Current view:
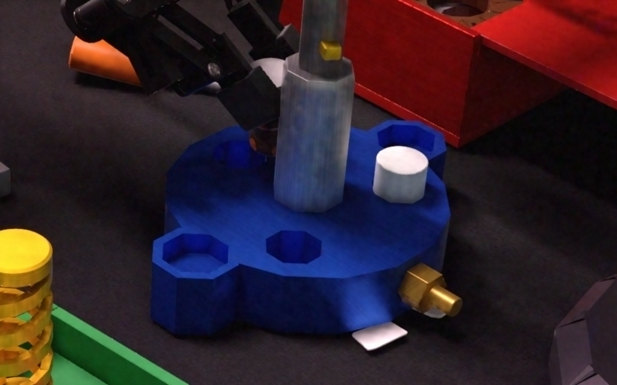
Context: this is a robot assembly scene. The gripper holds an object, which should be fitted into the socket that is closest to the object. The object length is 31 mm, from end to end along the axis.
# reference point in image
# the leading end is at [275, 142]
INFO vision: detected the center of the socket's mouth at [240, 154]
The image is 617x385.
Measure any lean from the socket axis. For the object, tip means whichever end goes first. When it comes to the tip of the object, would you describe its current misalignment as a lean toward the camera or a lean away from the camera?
Away

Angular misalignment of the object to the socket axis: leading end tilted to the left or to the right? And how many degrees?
right, 8°

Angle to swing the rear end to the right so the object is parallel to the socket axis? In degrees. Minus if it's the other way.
8

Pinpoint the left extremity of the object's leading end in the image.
[250, 143]

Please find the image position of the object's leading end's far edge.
[275, 127]

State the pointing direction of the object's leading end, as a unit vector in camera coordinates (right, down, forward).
[0.07, 0.76, 0.65]

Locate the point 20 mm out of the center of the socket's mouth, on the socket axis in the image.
[243, 106]

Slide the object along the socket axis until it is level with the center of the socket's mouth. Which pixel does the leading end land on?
[274, 156]
